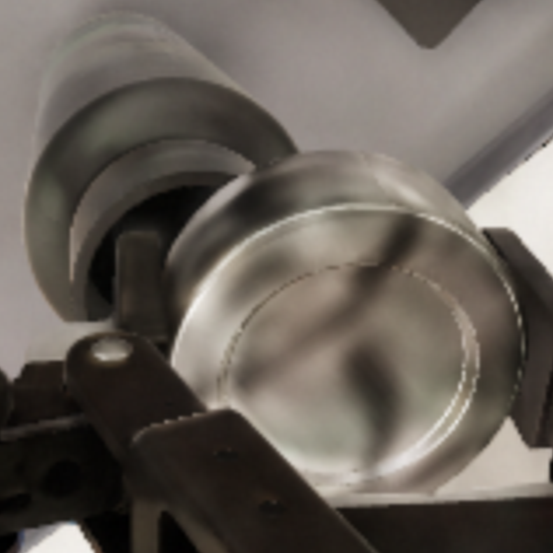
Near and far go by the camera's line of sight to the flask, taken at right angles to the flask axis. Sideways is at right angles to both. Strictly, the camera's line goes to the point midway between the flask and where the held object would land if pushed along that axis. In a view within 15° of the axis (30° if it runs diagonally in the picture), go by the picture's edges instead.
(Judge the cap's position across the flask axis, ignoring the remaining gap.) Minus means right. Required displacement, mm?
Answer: 19.1 mm
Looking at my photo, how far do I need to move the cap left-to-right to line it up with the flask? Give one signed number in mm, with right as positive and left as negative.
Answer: -19.1 mm
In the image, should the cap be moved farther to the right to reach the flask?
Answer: No
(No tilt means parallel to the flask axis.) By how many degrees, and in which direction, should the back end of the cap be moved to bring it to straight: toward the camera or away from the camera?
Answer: 4.8°, toward the camera
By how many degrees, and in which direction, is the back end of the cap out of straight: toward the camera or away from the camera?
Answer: 4.8°, away from the camera
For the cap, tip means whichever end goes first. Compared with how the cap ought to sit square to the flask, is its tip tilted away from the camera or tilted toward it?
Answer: Toward it
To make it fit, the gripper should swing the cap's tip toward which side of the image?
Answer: Left
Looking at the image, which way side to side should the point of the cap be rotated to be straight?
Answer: Left
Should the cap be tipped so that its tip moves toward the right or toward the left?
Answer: Its tip should move toward the left.
